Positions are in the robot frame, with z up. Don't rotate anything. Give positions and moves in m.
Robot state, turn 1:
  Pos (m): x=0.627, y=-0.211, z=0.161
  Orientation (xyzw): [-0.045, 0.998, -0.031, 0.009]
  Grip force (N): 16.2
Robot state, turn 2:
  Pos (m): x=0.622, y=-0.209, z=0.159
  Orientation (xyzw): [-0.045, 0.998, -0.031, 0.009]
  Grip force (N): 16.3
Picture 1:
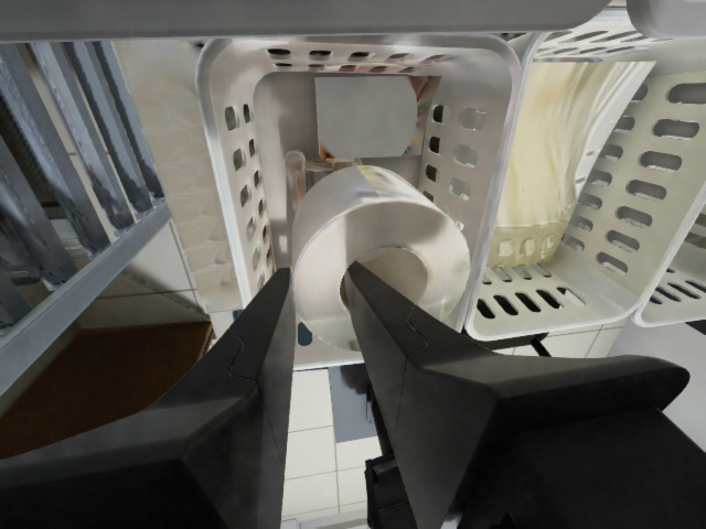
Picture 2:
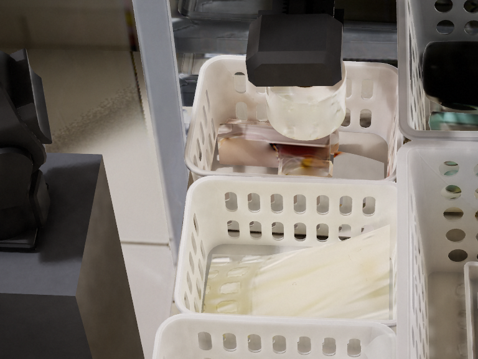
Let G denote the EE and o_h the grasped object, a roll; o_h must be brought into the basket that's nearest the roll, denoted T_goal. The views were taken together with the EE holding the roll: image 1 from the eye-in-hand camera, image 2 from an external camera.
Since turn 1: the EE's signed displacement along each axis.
x=-0.005, y=0.002, z=-0.002
